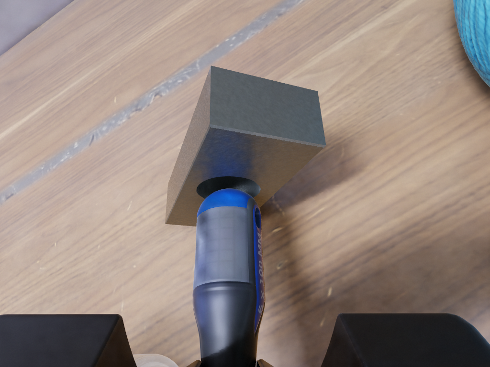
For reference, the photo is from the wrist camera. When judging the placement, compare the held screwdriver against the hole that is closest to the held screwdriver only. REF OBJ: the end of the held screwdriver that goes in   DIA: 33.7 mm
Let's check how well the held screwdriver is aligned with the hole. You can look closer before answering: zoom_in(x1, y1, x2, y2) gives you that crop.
zoom_in(120, 60, 420, 360)
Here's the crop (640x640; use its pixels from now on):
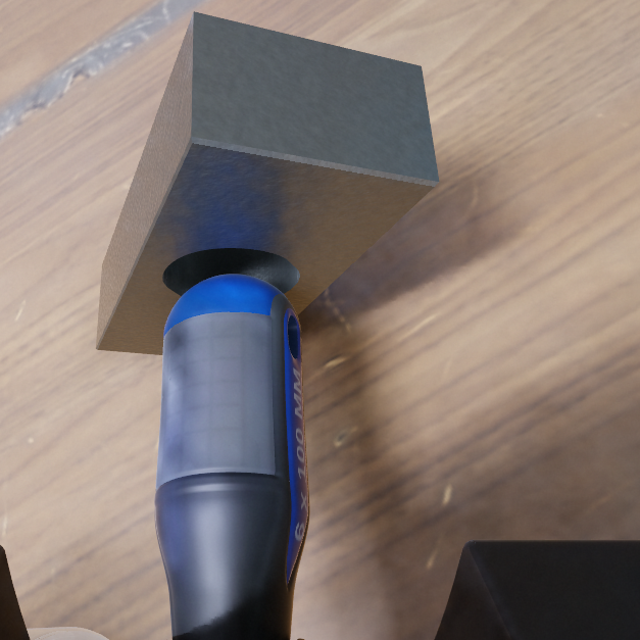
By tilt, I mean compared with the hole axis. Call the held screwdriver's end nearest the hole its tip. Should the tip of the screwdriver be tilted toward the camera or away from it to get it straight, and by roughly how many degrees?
Toward the camera, 5.2°
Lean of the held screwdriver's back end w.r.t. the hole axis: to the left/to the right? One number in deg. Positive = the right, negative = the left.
-0.3
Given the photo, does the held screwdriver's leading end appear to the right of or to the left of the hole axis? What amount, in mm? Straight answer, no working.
right, 0.3 mm
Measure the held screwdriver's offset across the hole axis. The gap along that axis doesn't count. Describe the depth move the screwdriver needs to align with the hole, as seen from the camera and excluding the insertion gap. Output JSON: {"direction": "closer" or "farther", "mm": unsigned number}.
{"direction": "closer", "mm": 2.8}
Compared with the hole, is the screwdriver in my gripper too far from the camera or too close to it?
It's too far from the camera.
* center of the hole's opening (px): (231, 278)
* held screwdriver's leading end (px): (232, 285)
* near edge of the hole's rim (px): (231, 247)
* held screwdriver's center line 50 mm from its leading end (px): (233, 481)
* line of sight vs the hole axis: 65.6°
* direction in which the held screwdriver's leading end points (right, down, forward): [-0.03, -0.86, 0.51]
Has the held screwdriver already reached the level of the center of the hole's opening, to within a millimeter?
yes
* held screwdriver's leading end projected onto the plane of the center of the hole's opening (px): (232, 283)
